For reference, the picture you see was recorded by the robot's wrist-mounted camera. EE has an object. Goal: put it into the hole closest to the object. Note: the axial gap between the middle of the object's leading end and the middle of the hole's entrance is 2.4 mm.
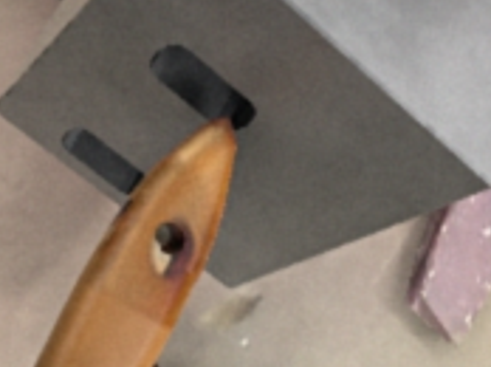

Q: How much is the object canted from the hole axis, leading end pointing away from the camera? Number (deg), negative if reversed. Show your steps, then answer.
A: Leading end at (225, 120)
50 mm back along its center line: (116, 320)
If it were straight, that would be at (120, 320)
The difference has a component of 2.7 px away from the camera
At about 2.18 px/mm, that's 2.7 / 2.18 = 1.2 mm
Its tail end leans asin(1.2 / 50) = 1° that way, so its leading end points toward the camera
Answer: -1

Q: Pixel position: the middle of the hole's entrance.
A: (202, 89)

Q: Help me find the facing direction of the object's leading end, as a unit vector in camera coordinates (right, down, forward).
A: [0.45, -0.83, 0.35]

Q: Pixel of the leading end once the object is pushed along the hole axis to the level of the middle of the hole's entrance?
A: (229, 112)
